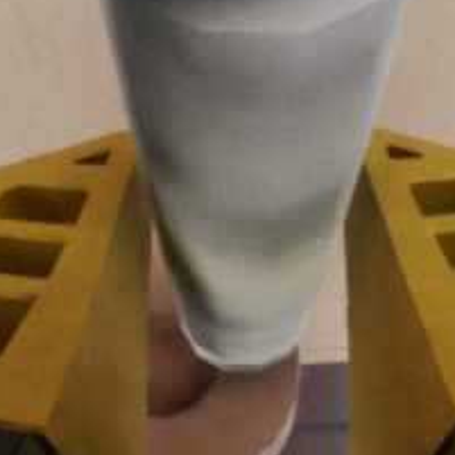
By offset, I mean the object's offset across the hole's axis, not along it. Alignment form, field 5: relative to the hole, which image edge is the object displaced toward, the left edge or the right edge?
Right edge

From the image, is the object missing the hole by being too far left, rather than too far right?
No

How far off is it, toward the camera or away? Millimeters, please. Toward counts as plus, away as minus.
-4.4 mm

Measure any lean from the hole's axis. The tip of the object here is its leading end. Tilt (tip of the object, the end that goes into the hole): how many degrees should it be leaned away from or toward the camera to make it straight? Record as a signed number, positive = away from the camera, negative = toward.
-10°

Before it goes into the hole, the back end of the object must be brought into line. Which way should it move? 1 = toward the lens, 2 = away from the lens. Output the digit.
2
